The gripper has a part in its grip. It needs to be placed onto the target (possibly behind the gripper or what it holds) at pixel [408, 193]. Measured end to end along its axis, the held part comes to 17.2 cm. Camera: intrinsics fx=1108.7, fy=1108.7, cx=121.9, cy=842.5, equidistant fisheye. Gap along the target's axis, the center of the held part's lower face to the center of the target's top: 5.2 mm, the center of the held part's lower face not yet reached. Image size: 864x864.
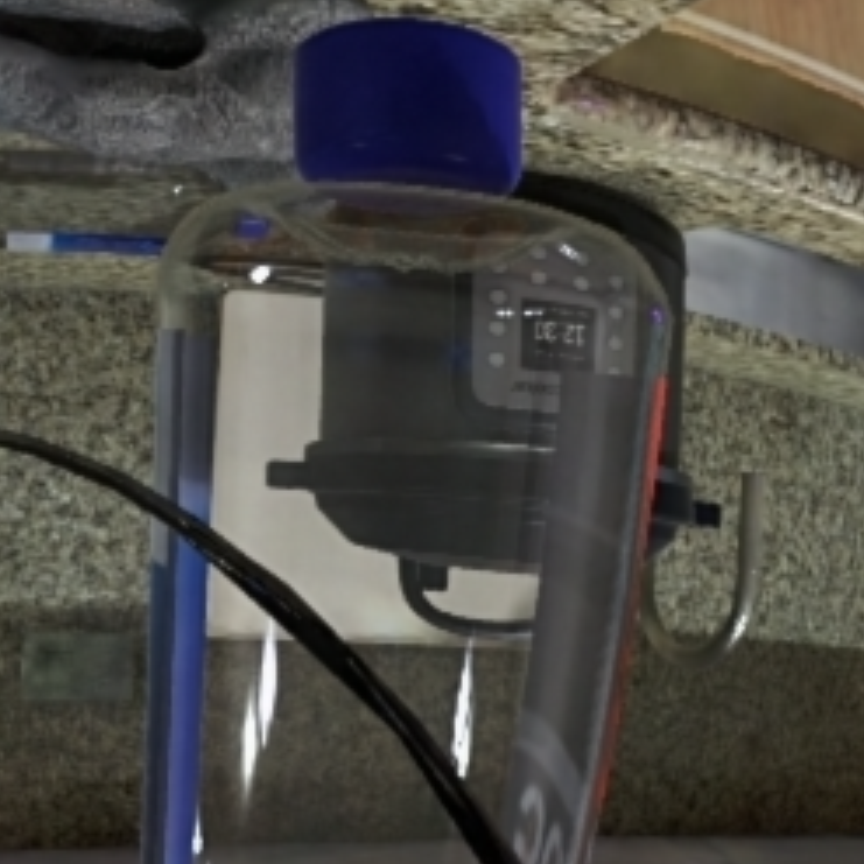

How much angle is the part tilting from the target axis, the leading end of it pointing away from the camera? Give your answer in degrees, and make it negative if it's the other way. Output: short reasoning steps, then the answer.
If it were straight, the part would be seen about 74° from end-on
It's seen about 82° from end-on
Its tail end leans 82 - 74 = 8° away from the camera, so its leading end points toward the camera
Final answer: -8

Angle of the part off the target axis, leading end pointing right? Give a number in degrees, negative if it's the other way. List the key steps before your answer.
Leading end at (410, 212)
50 mm back along its center line: (386, 586)
If it were straight, that would be at (397, 594)
The difference has a component of 12.1 px left
At about 7.62 px/mm, that's 12.1 / 7.62 = 1.6 mm
Its tail end leans asin(1.6 / 50) = 2° that way, so its leading end points right
Final answer: 2

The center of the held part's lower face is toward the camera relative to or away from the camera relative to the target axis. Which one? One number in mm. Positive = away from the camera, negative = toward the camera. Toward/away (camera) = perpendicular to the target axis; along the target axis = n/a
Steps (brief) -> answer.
Leading end at (410, 212), target at (408, 193)
Gap along the axis ≈ 5.2 mm
Pushed straight on, it lands at (411, 175)
Its miss has a component of 18.0 px toward the camera
Scale that way ≈ 2.15 px/mm
Offset = 18.0 / 2.15 = 8.4 mm
Final answer: -8.4
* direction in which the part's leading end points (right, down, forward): [0.02, -0.90, -0.43]
